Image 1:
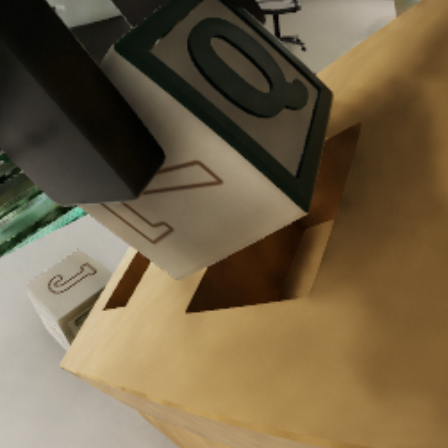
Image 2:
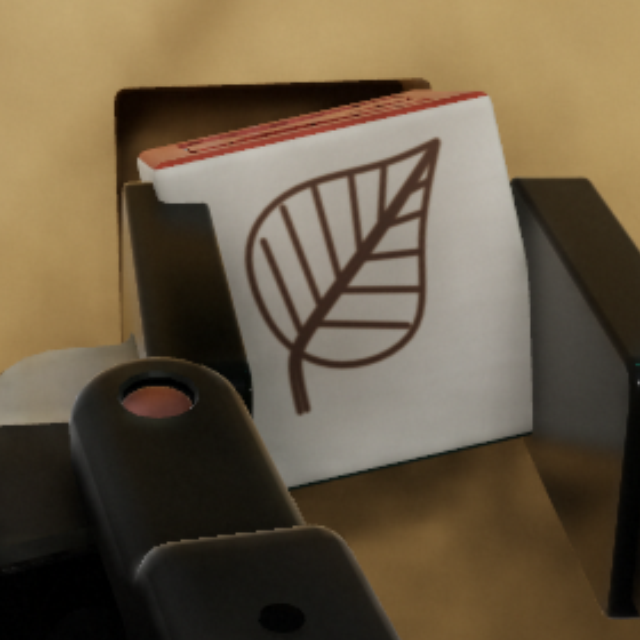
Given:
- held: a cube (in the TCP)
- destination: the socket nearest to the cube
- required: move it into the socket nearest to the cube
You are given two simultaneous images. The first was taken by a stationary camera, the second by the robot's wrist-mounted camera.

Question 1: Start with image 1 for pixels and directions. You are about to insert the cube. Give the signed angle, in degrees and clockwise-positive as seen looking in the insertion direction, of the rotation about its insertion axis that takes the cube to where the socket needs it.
+10.7°

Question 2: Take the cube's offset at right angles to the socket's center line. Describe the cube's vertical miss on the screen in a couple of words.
Too far up

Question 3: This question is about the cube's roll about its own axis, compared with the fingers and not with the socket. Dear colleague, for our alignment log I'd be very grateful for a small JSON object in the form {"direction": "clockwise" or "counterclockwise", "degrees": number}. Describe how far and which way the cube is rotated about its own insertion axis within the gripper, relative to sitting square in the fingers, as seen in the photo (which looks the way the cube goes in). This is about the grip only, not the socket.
{"direction": "counterclockwise", "degrees": 11.4}
